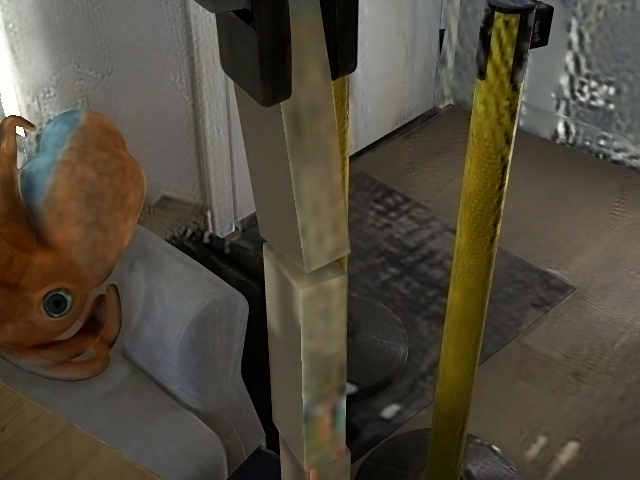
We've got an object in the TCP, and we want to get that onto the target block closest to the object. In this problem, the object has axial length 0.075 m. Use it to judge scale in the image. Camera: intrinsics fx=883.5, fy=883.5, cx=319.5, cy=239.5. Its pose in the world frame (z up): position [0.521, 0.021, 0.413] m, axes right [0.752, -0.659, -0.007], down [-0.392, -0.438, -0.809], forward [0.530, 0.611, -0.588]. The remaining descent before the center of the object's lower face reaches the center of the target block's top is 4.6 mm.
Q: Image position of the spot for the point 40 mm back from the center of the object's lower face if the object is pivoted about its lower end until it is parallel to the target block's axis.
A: (301, 117)

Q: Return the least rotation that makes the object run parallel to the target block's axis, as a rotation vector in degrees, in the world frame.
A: [5, 3, 0]

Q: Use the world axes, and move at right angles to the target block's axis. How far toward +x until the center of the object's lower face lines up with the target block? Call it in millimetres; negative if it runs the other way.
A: -0.2

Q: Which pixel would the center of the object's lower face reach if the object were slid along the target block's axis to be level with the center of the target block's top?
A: (304, 257)

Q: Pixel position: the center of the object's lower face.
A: (304, 244)

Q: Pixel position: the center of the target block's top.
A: (304, 257)

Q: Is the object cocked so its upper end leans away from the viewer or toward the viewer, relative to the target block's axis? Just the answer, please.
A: Away

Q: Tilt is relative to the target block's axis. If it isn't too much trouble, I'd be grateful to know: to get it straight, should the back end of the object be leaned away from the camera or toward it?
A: Toward

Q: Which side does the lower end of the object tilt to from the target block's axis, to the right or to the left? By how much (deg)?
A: Right, 5.3°

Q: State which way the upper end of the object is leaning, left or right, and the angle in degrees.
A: Left, 5.3 degrees

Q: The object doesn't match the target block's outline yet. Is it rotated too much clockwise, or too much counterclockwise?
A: It's rotated too much counterclockwise.

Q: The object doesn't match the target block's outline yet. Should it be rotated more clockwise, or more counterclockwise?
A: It should be rotated more clockwise.

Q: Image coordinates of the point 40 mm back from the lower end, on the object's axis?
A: (287, 116)

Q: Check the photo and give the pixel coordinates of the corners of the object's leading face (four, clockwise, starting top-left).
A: (259, 236), (302, 216), (352, 253), (306, 275)

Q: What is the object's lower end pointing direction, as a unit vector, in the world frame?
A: [0.05, -0.08, -1.00]

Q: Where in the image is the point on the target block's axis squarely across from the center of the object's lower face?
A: (304, 244)

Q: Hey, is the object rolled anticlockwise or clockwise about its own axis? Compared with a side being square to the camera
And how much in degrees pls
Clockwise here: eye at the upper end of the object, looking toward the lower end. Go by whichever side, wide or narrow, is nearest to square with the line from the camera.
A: Anticlockwise, 28.8°

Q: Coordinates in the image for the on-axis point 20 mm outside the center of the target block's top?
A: (303, 198)
